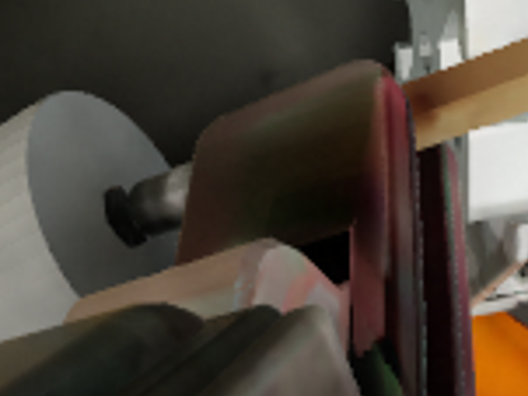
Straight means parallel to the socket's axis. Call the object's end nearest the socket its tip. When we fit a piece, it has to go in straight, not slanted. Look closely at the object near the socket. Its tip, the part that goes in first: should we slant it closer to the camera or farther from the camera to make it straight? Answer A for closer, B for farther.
A

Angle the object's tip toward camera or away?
toward

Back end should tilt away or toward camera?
away

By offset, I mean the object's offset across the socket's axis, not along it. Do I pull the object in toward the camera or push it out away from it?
Pull it in toward the camera, 1.9 mm.

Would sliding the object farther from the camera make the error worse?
Yes

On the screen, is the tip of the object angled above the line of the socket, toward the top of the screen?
Yes

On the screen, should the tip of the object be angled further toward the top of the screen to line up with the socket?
No
